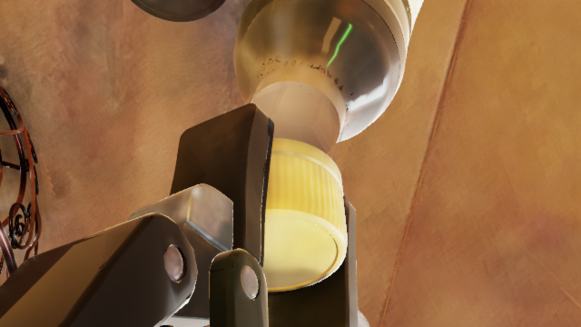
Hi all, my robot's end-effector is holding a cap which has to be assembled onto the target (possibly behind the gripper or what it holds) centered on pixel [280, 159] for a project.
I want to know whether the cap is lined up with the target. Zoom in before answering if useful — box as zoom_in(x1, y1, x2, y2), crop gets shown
zoom_in(110, 30, 380, 300)
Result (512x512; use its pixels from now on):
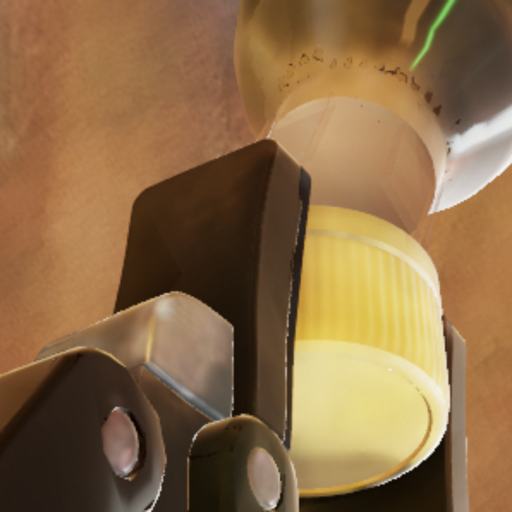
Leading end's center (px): (306, 297)
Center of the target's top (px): (322, 246)
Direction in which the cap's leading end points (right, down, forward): [-0.03, -0.73, 0.68]
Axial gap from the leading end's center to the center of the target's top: 8.3 mm
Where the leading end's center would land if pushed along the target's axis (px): (319, 260)
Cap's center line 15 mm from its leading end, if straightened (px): (278, 372)
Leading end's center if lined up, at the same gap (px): (309, 282)
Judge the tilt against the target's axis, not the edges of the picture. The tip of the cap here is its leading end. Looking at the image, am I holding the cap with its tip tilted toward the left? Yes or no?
Yes
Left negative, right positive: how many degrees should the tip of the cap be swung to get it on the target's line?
16°
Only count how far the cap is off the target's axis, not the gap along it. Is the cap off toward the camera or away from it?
away
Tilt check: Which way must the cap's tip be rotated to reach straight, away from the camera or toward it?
The tip must be rotated 9° away from the camera.
